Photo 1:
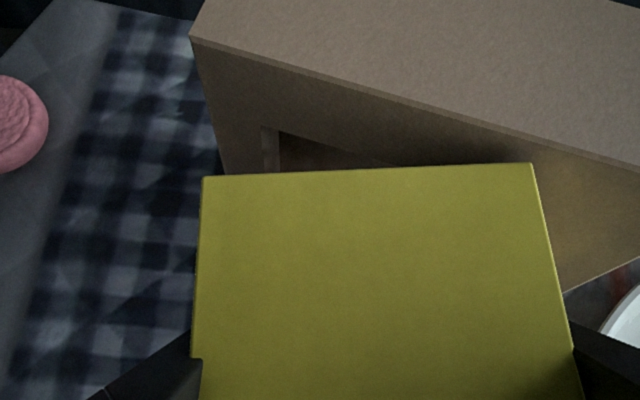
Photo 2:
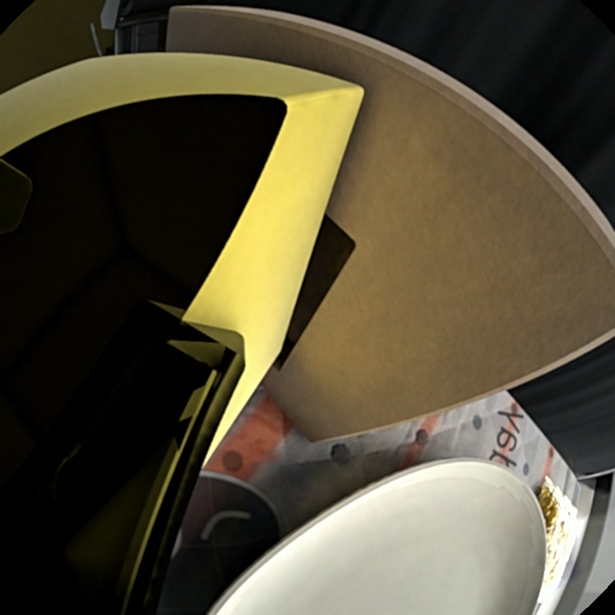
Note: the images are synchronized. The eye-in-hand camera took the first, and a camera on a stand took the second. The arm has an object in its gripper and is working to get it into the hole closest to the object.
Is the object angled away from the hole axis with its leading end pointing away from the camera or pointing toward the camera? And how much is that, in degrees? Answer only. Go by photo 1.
Away, 2°
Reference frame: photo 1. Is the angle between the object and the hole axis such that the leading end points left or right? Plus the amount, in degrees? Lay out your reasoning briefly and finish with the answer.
Leading end at (360,229)
30 mm back along its center line: (369,367)
If it were straight, that would be at (320,361)
The difference has a component of 48.9 px right
At about 4.95 px/mm, that's 48.9 / 4.95 = 9.9 mm
Its back end leans asin(9.9 / 30) = 19° that way, so its leading end points left
Answer: Left, 19°
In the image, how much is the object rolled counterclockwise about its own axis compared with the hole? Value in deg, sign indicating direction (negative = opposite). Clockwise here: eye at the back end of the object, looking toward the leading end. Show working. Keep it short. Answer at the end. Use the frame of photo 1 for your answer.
Across its leading end, its midline runs from (231,235) to (489,224)
Matched to the hole, that would run from (229,231) to (486,228)
So it's rolled about 5° counterclockwise
Answer: 5
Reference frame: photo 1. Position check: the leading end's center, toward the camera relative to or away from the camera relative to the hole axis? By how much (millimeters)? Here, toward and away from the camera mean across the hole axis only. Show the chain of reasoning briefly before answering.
Photo 1: leading end at (360,229), hole at (372,215)
Photo 2: leading end at (179,205), hole at (228,246)
Let g be the gap along the axis, d the offset away from photo 1's camera, and s the offset to the right in photo 1
s ≈ -1.9 mm
In photo 1 it looks 3.9 mm out along the axis: 0.92 g + 0.38 d = 3.9
In photo 2 it looks -12.0 mm across the axis (down is positive): 0.6 d + 0.8 s = -12.0
Solving: g = 11.5 mm, d = -17.5 mm
Answer: Toward, 17.5 mm
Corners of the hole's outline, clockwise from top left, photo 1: (260,124), (529,206), (449,278), (269,221)
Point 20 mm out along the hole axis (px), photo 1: (351,286)
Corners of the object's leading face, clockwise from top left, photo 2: (90,58), (367,87), (281,349), (128,251)
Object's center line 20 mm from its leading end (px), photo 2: (100,266)
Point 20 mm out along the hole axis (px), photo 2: (158,281)
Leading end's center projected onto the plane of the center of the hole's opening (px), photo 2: (227,187)
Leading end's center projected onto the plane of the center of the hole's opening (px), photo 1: (373,186)
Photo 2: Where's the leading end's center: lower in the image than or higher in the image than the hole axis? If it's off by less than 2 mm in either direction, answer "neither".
Higher
